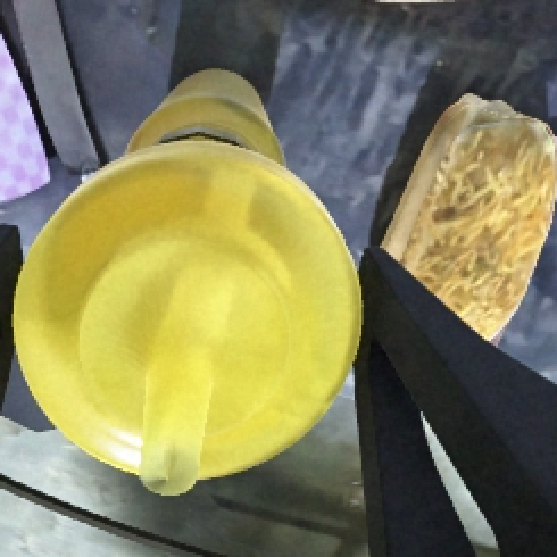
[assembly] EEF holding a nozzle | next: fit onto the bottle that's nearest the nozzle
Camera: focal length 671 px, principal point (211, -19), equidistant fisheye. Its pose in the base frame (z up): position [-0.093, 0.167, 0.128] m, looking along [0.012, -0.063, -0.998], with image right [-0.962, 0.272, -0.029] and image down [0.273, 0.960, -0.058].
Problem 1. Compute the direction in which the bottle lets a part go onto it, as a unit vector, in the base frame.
[0.00, 0.00, -1.00]
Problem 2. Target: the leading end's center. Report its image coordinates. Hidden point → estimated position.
(189, 300)
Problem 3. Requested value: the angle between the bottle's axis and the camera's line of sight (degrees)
16
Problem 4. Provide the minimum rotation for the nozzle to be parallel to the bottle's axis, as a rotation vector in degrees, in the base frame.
[-4, 2, 0]
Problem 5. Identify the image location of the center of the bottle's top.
(199, 205)
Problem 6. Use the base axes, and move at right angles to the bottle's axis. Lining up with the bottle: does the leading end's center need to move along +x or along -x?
+x
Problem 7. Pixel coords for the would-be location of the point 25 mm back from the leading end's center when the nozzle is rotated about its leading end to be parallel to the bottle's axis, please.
(178, 371)
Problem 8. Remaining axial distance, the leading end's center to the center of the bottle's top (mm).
Unclear from this far: about 100 to 124 mm. A closer look would settle it.
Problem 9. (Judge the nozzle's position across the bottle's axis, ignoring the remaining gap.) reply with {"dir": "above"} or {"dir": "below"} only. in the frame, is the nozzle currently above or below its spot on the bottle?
{"dir": "above"}
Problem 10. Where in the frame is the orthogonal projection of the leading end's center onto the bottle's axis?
(169, 370)
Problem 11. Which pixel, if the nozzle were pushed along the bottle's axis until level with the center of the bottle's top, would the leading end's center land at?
(210, 163)
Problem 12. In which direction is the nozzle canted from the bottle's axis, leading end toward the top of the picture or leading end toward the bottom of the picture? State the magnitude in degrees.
4° down
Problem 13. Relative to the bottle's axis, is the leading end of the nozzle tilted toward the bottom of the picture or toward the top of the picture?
Down
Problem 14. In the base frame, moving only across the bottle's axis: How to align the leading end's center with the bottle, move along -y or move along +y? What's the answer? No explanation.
+y
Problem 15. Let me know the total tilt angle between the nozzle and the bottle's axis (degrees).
4
